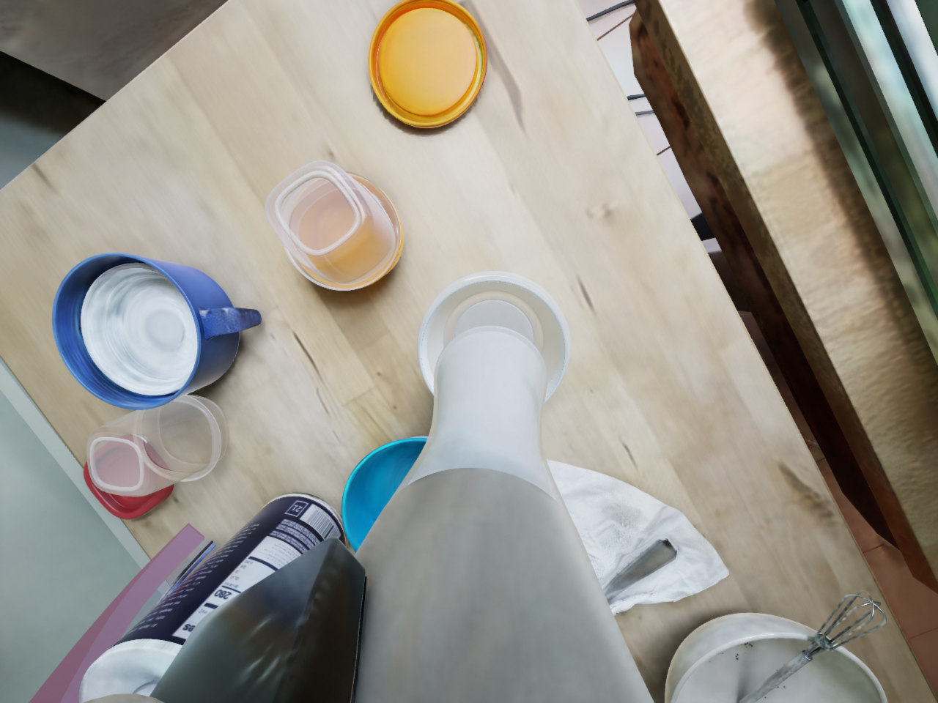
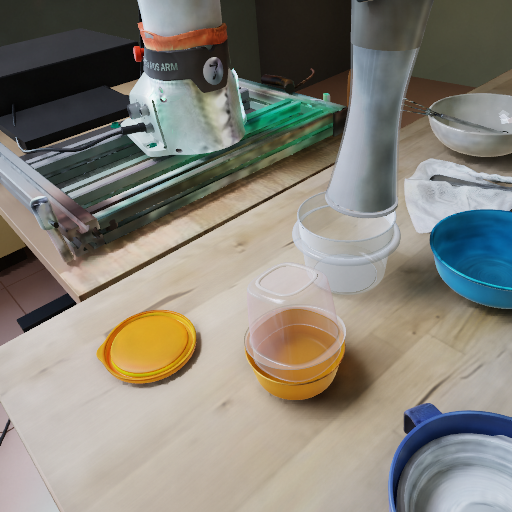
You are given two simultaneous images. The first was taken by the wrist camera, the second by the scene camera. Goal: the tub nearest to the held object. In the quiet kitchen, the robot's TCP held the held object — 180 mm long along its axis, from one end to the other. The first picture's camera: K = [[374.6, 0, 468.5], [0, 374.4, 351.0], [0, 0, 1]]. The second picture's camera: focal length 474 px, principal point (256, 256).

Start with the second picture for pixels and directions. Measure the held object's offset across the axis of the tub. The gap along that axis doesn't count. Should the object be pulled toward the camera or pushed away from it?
pulled
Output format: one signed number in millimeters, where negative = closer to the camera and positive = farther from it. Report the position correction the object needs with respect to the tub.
-4.0
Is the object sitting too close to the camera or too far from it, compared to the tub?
Too far
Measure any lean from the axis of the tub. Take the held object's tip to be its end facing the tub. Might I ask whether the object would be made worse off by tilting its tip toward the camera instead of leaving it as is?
Yes
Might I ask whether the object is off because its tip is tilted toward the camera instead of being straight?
Yes
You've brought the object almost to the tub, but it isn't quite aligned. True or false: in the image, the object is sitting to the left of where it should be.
False
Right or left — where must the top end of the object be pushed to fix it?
It must be pushed to the left.
